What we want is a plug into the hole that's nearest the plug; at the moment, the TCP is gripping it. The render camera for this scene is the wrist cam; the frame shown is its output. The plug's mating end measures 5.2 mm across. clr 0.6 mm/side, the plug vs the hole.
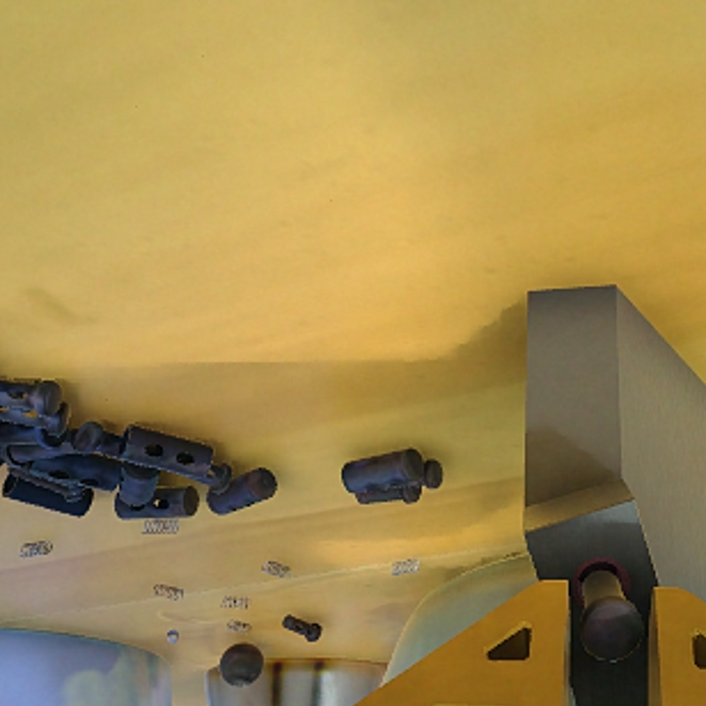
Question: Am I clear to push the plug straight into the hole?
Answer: Yes. It's lined up and straight, so push it straight in.
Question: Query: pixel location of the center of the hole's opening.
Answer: (601, 585)
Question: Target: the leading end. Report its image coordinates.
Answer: (600, 588)
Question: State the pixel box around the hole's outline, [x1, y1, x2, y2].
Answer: [577, 562, 624, 608]
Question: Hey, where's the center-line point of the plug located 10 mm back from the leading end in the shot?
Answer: (606, 612)
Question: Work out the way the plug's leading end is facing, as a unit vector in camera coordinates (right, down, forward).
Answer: [-0.06, -0.09, 0.99]
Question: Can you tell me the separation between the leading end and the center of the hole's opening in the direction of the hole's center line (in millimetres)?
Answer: 2.0
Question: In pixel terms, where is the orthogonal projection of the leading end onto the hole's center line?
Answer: (602, 589)
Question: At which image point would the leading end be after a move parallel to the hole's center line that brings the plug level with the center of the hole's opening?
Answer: (599, 583)
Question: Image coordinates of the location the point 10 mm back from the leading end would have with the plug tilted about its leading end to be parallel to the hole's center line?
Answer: (606, 610)
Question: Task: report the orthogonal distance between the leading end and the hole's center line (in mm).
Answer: 0.3
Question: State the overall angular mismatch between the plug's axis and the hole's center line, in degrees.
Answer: 1
